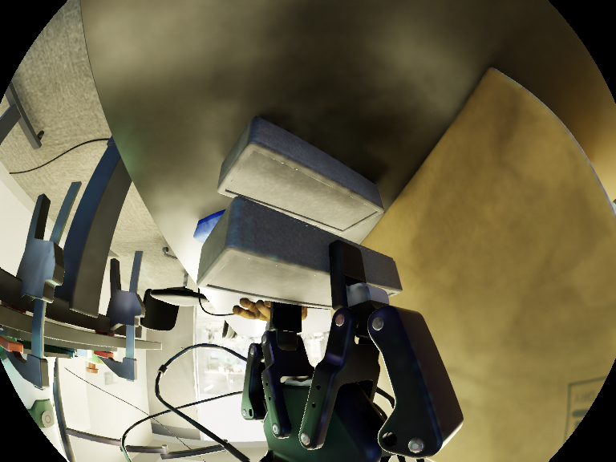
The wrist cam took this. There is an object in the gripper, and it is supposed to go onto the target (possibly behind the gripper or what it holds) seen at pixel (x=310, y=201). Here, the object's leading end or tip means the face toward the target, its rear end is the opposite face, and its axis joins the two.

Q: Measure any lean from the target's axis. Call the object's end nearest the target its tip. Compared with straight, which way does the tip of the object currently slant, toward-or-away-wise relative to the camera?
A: Away from the camera
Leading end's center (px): (310, 252)
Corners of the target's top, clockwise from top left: (250, 140), (387, 210), (342, 235), (214, 192)
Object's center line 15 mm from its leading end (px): (312, 273)
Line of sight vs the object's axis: 62°
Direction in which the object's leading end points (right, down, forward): [-0.08, -0.83, 0.55]
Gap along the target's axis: 39.9 mm
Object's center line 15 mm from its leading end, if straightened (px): (312, 274)
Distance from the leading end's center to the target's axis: 3.6 mm
